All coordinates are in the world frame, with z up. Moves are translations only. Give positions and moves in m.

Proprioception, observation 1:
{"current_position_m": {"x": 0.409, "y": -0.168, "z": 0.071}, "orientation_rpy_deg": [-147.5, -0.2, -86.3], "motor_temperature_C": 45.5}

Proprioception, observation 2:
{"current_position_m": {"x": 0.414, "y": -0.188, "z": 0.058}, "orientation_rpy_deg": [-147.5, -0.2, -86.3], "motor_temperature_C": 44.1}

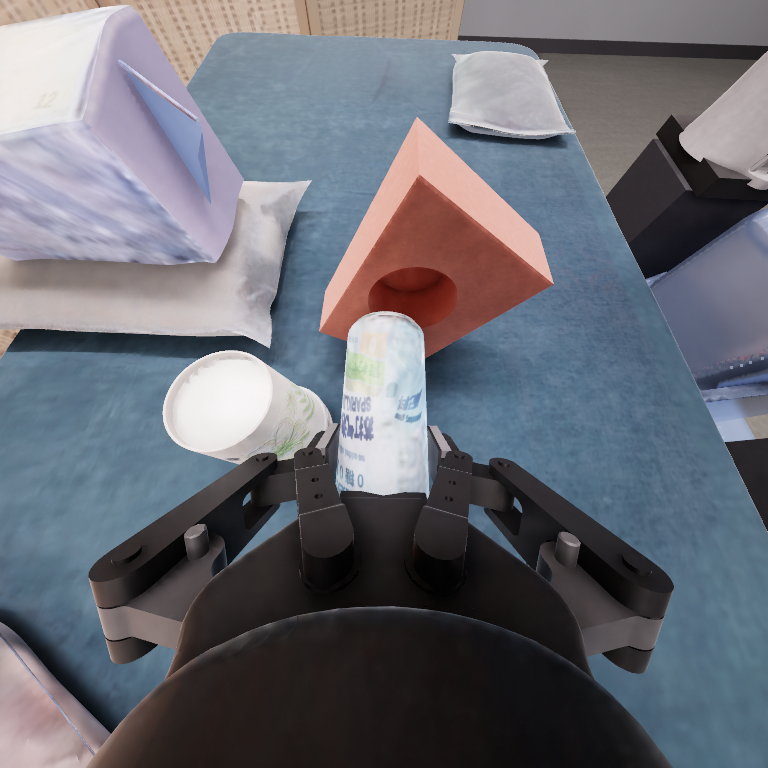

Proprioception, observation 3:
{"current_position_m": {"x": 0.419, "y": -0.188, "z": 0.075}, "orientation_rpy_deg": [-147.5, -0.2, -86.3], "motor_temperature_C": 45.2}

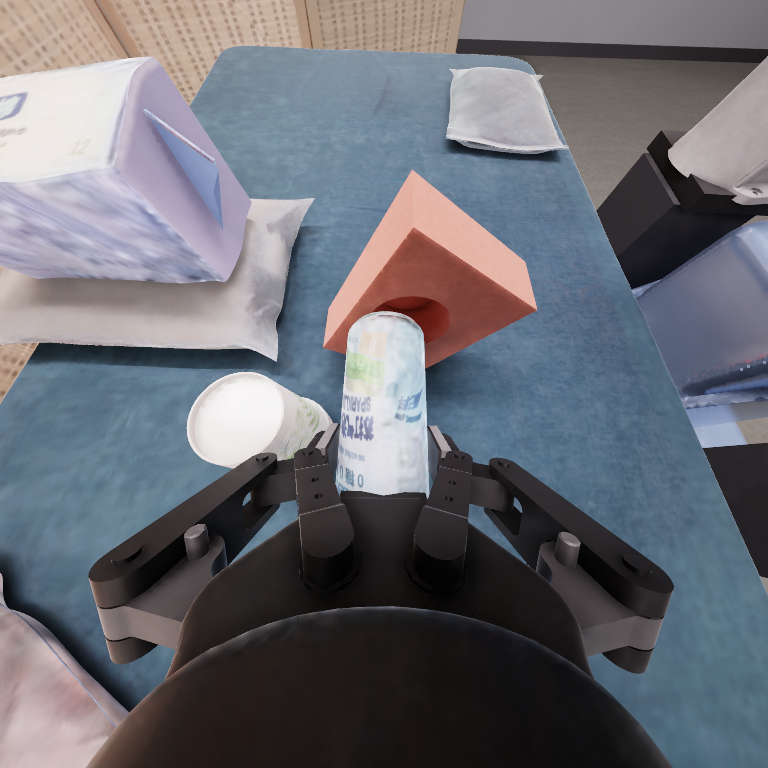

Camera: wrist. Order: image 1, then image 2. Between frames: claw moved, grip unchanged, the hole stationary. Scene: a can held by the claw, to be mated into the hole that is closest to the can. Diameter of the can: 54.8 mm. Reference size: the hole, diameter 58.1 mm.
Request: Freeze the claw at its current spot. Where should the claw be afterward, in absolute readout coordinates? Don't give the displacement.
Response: {"x": 0.419, "y": -0.188, "z": 0.075}
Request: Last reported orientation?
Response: [-147.5, -0.2, -86.3]
